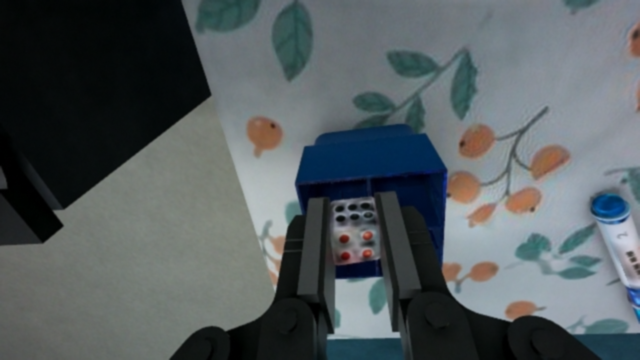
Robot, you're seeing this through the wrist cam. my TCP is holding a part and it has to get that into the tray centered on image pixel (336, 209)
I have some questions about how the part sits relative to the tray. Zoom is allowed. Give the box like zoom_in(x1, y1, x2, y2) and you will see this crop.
zoom_in(230, 80, 450, 300)
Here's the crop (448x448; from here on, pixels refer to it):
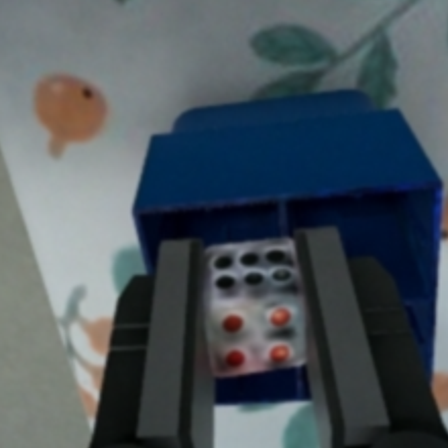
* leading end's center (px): [251, 275]
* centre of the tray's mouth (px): [217, 263]
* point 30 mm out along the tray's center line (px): [214, 370]

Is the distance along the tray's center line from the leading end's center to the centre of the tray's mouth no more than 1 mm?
no
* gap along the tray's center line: 17.8 mm
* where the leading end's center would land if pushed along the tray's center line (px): [248, 220]

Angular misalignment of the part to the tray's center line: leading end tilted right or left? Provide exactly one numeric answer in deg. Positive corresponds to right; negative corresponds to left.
0

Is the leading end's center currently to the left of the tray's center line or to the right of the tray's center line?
right

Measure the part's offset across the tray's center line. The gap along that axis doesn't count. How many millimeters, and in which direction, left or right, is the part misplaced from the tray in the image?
6.6 mm, right

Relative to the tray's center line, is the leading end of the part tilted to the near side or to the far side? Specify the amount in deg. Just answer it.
0°

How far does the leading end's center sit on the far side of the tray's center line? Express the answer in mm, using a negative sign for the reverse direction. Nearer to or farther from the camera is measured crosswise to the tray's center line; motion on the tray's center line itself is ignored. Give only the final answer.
-11.3
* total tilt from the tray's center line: 1°
